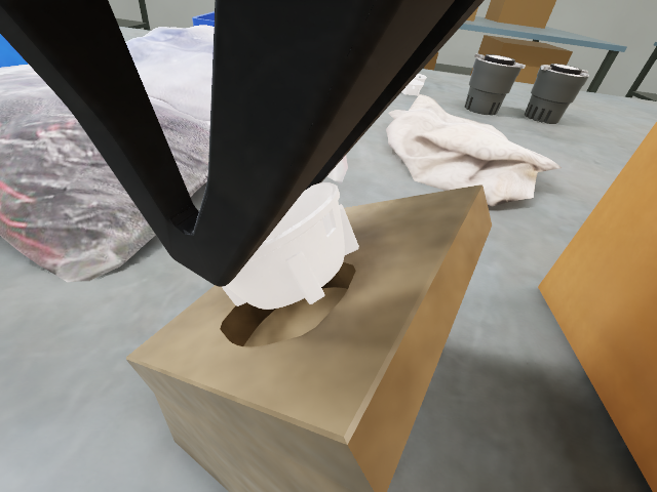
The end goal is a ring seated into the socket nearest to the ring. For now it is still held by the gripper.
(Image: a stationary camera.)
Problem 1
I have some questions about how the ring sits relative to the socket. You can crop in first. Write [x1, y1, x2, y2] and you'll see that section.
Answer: [160, 110, 470, 420]
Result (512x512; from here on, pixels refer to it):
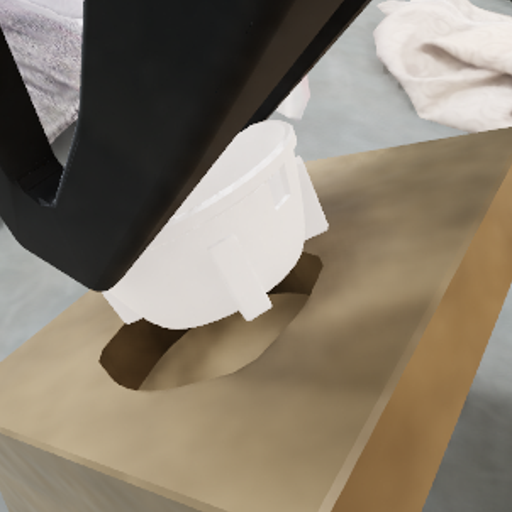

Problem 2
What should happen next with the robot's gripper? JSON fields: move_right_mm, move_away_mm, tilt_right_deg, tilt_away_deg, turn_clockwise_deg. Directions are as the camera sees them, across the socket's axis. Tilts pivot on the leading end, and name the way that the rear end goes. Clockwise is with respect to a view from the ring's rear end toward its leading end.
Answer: {"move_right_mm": -4.9, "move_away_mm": -1.9, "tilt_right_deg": 2, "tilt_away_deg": -1, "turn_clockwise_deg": 0}
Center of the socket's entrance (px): (210, 308)
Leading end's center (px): (226, 272)
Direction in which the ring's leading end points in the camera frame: [0.42, 0.83, 0.37]
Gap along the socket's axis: 3.3 mm
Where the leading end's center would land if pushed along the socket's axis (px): (235, 289)
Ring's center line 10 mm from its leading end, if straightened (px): (200, 220)
